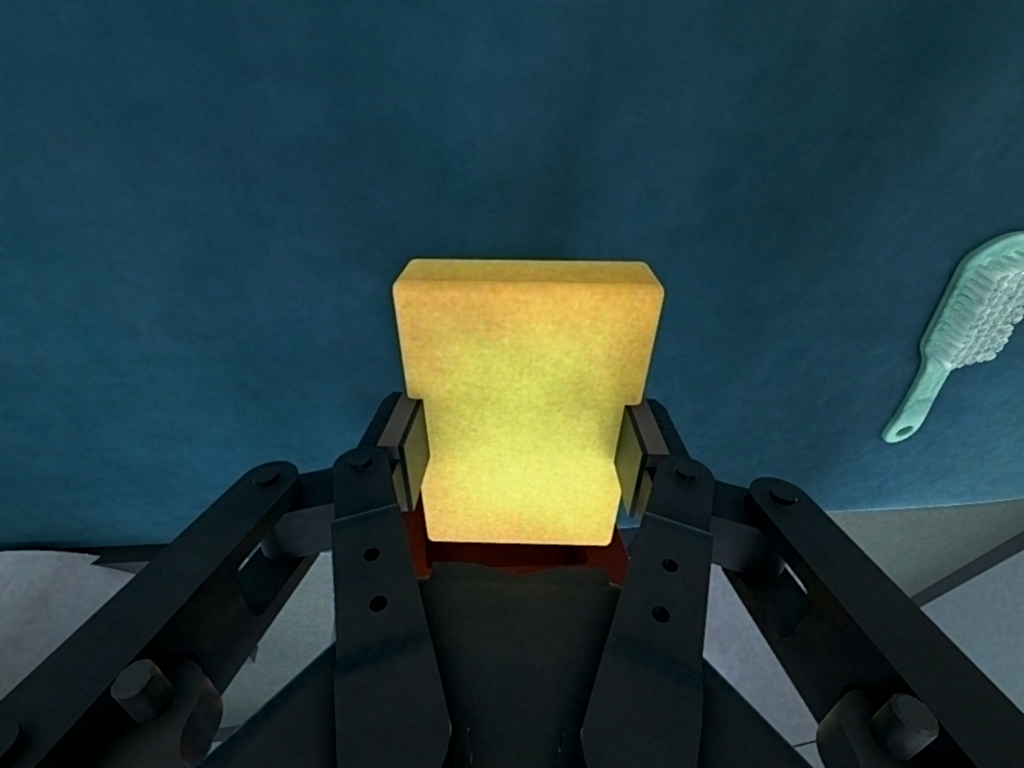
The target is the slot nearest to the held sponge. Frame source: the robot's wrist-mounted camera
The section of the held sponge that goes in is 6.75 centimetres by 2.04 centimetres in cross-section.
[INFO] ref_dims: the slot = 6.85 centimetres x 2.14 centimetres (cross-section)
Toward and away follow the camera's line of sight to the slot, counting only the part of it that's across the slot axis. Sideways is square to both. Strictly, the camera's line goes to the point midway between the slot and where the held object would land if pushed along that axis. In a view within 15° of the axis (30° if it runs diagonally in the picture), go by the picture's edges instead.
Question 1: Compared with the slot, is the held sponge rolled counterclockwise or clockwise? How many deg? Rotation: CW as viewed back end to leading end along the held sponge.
clockwise, 13 deg

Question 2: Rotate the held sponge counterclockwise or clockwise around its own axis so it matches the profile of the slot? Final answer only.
counterclockwise

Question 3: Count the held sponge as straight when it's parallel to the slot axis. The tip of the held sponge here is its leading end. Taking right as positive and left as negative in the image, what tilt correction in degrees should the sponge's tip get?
-18°

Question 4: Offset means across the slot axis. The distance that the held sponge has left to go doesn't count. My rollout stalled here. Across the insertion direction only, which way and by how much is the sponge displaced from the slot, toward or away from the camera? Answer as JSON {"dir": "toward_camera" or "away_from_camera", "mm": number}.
{"dir": "toward_camera", "mm": 1}

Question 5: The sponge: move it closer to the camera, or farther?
Farther

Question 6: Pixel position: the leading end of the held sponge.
[519, 522]

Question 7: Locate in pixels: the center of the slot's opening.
[508, 541]

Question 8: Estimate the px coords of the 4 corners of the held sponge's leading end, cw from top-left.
[437, 500], [602, 504], [610, 547], [428, 542]

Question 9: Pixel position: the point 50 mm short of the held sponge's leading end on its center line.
[519, 421]

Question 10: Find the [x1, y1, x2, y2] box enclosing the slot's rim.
[424, 517, 590, 569]

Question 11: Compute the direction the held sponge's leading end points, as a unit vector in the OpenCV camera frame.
[0.01, 0.83, 0.56]

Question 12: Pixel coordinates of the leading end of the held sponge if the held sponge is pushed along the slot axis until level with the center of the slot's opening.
[507, 543]
